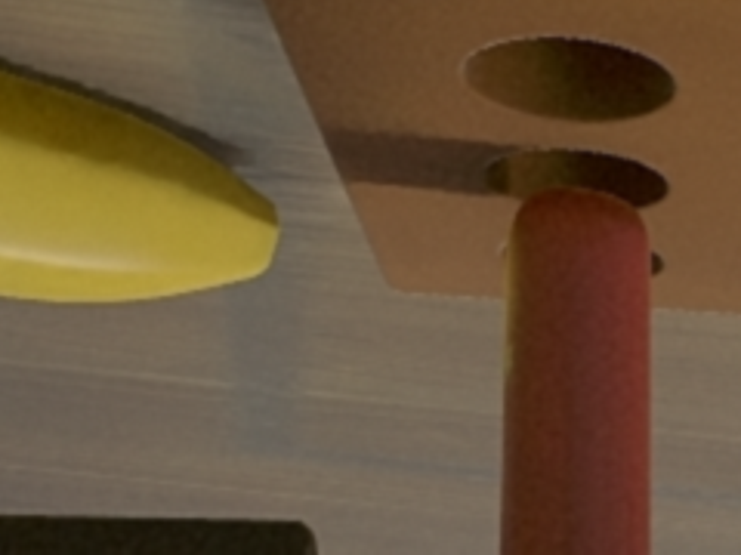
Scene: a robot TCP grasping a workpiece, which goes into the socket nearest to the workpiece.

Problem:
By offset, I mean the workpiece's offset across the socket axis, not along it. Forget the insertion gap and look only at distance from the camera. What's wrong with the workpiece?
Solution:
Too close to the camera.
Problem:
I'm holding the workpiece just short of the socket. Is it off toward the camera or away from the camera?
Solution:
It's off toward the camera.
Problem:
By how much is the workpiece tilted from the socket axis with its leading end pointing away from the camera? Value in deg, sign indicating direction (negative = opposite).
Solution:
3
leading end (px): (578, 196)
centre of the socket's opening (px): (575, 182)
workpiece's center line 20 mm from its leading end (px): (561, 386)
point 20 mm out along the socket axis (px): (561, 371)
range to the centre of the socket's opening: 17.9 cm
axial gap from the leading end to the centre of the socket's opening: 2.3 mm
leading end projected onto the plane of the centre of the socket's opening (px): (580, 176)
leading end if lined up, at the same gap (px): (574, 202)
